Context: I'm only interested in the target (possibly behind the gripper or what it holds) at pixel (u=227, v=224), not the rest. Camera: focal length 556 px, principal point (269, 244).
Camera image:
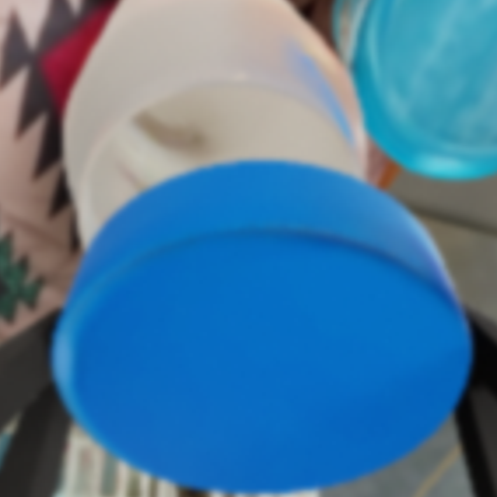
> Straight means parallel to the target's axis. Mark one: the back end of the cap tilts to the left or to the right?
left

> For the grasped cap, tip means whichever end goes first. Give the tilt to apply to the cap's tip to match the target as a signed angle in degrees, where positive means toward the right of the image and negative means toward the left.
-6.5°

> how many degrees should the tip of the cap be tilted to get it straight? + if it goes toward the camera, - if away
-4.2°

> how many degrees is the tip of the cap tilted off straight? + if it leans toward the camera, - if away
+4.2°

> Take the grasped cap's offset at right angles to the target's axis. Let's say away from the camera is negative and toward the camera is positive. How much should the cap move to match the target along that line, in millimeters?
+7.9 mm

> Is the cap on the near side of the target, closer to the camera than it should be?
No

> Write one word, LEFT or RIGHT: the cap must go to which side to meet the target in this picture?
LEFT

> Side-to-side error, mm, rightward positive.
4.4 mm

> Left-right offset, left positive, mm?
-4.4 mm
